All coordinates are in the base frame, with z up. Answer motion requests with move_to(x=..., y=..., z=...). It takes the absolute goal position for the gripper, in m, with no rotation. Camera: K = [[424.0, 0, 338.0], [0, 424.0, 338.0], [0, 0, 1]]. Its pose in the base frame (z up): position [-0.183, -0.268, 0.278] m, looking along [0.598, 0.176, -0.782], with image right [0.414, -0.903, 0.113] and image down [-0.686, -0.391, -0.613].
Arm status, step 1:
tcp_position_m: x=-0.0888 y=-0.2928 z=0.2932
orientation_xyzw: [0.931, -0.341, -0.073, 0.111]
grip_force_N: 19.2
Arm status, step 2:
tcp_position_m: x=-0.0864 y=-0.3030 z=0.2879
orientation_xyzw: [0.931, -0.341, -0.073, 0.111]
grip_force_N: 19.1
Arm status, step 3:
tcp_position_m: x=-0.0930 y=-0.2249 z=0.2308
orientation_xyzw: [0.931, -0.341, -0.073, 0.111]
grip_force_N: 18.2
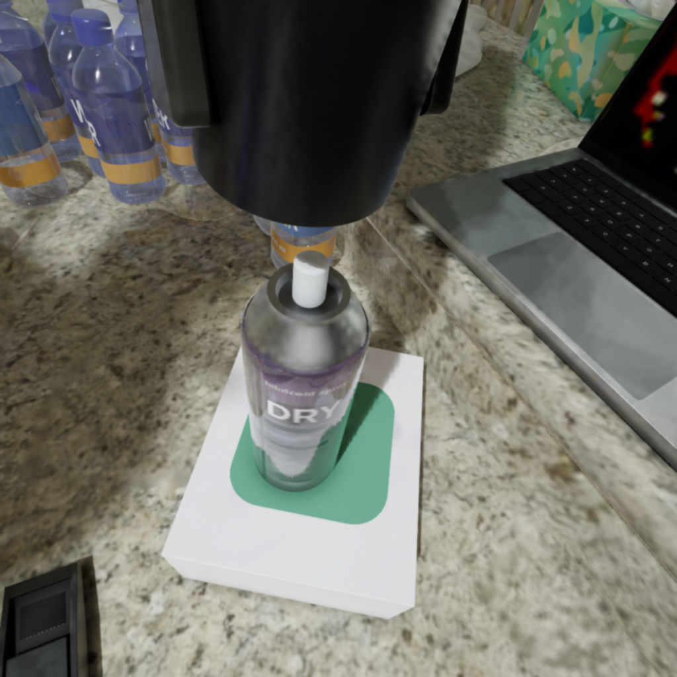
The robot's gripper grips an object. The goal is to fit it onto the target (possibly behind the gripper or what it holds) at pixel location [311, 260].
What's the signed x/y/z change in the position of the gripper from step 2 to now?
x=-0.0066 y=0.0781 z=-0.0571
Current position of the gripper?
x=-0.0930 y=-0.2249 z=0.2308
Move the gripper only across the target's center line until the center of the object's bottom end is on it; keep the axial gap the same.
move_to(x=-0.0877, y=-0.2290, z=0.2308)
